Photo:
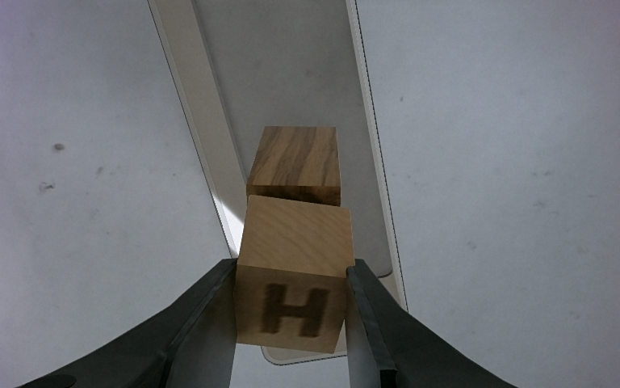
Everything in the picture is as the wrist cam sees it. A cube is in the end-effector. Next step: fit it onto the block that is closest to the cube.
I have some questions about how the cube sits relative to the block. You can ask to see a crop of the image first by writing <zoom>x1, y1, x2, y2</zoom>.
<zoom>200, 140, 410, 350</zoom>
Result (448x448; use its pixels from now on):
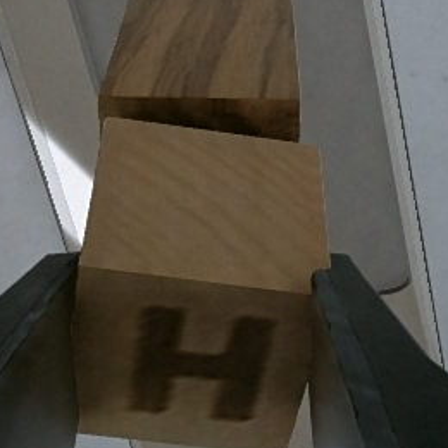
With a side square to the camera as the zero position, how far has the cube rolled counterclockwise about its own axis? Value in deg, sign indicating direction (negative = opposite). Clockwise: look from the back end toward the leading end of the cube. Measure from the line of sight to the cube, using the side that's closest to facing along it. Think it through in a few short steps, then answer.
Across its leading end, its midline runs from [95, 198] to [299, 225]
Square to the camera, that would run from [94, 206] to [300, 217]
So it's rolled about 6° clockwise
So: -6
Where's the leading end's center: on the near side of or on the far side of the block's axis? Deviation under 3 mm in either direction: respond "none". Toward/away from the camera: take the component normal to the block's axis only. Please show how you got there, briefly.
Leading end at [197, 211], block at [199, 187]
Gap along the axis ≈ 5.7 mm
Pushed straight on, it lands at [199, 192]
Its miss has a component of 4.7 px to the far side
Scale that way ≈ 5.93 px/mm
Offset = 4.7 / 5.93 = 0.8 mm
So: none
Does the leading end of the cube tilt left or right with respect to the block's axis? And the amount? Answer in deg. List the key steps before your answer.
Leading end at [197, 211]
20 mm back along its center line: [192, 312]
If it were straight, that would be at [189, 291]
The difference has a component of 4.8 px right
At about 7.84 px/mm, that's 4.8 / 7.84 = 0.6 mm
Its back end leans asin(0.6 / 20) = 2° that way, so its leading end points left
So: Left, 2°
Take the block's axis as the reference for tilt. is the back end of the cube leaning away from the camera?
yes
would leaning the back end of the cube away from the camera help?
no
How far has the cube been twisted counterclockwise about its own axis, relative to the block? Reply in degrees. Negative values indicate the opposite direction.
-9
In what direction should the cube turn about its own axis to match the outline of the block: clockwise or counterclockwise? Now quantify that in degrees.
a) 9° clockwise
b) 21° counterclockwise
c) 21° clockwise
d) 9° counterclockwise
d
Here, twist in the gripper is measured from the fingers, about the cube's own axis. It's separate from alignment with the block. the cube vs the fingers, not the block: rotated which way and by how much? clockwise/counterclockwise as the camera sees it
clockwise, 9°
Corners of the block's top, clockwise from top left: [95, 94], [302, 98], [295, 273], [104, 269]
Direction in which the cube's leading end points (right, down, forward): [0.01, -0.58, 0.82]
